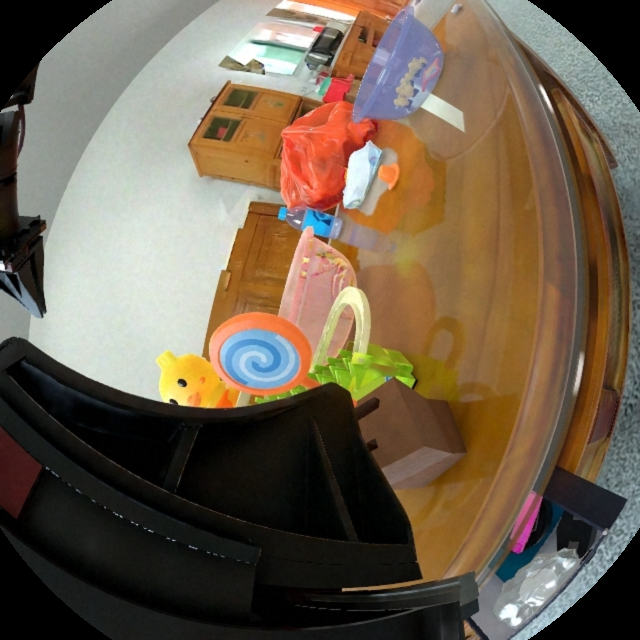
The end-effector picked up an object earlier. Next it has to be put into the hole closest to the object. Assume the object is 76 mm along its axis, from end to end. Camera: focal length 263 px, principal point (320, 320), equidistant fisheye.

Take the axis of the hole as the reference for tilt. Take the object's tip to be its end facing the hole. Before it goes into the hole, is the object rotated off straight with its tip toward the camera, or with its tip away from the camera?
It's rotated with its tip toward the camera.

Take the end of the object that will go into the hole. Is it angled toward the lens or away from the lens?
Toward the lens

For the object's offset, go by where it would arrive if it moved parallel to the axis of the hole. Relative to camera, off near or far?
Near

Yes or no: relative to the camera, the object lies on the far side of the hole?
No

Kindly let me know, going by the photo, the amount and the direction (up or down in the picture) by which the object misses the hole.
Up, 1.9 mm

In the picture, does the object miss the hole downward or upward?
It misses upward in the picture.
